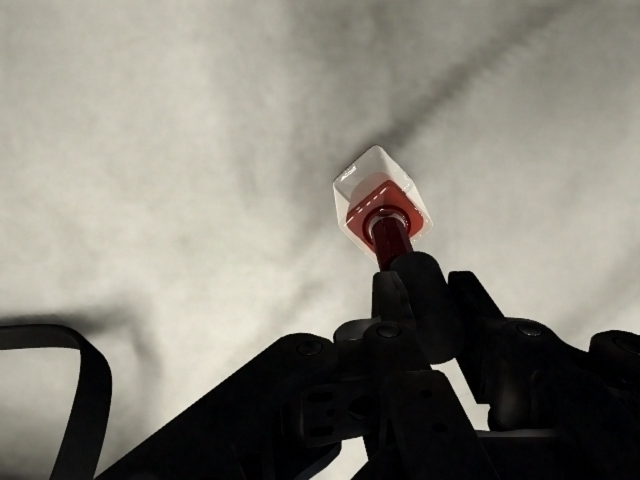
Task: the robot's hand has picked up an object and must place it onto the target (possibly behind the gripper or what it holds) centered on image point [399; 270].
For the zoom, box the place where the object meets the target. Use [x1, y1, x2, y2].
[340, 210, 510, 380]
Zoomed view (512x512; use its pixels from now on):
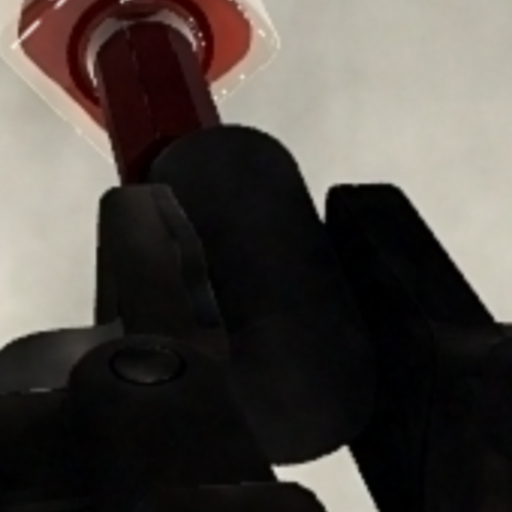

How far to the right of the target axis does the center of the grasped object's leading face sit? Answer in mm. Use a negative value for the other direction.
3.8

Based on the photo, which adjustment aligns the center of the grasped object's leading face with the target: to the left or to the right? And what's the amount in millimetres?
left, 3.8 mm

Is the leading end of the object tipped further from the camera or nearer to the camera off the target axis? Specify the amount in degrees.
further, 1.0 deg

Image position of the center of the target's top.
(180, 183)

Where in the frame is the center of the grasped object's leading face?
(221, 193)

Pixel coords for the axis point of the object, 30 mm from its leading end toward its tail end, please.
(278, 361)

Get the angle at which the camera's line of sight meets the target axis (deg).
32.1 deg

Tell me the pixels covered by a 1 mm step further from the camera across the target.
7.9

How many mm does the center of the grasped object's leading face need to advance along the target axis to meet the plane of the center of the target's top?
4.3 mm

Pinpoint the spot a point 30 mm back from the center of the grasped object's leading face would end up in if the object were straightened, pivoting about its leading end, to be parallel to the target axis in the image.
(280, 366)

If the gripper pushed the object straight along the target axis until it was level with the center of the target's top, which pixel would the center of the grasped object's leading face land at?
(214, 172)
